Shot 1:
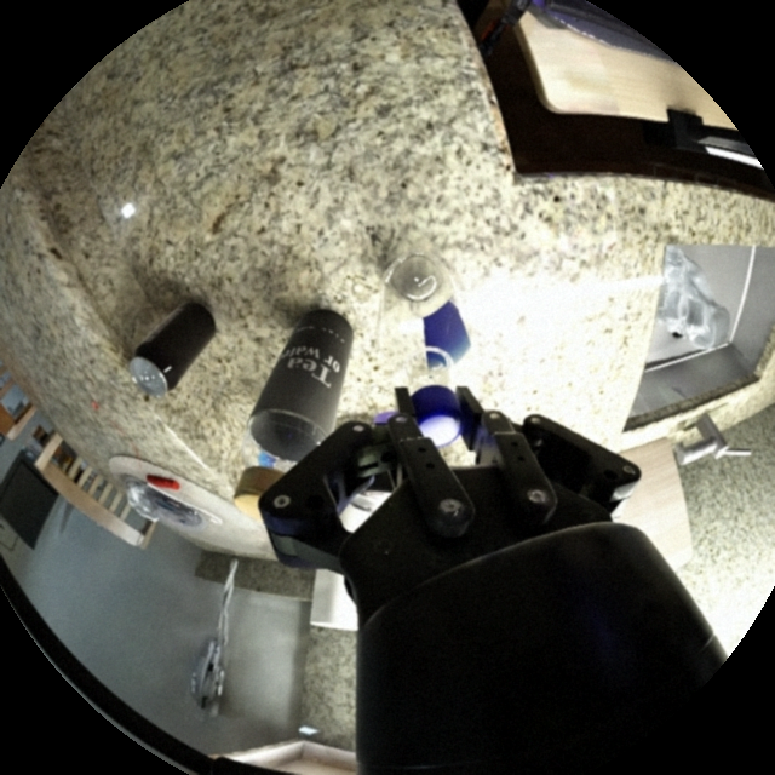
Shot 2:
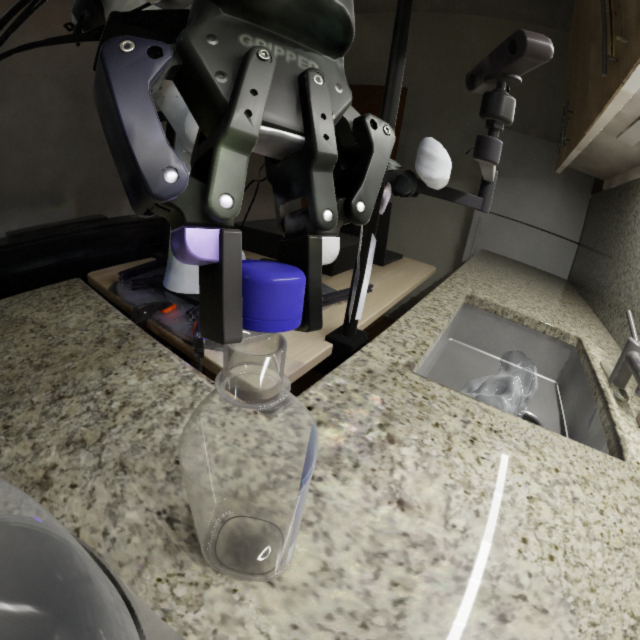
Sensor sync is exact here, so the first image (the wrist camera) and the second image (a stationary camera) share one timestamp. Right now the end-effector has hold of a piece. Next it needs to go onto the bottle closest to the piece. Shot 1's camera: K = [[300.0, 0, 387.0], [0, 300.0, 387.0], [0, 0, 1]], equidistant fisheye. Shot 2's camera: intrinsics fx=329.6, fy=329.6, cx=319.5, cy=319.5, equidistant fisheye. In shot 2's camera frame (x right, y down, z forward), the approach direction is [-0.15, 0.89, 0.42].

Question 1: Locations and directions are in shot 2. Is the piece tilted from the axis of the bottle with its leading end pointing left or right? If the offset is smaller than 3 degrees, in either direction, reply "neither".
neither

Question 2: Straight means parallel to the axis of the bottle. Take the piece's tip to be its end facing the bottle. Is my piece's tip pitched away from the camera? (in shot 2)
No.

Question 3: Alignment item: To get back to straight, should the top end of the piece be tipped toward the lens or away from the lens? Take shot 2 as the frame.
The top end should be tipped 6.8° toward the lens.

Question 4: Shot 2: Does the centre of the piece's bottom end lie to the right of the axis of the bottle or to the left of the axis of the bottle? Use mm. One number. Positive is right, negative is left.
2
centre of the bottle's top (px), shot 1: (430, 390)
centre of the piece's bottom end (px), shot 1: (432, 406)
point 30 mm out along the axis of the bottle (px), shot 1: (434, 430)
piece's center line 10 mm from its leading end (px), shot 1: (435, 418)
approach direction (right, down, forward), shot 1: [0.04, -0.66, 0.75]
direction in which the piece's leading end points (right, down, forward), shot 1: [-0.04, -0.59, 0.80]
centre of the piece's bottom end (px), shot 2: (261, 318)
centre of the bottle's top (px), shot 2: (255, 340)
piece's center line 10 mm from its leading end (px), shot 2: (264, 292)
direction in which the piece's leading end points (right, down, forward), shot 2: [-0.16, 0.94, 0.31]
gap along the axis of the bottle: 11 mm
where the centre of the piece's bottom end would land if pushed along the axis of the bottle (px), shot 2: (259, 342)
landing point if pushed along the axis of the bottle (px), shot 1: (430, 393)
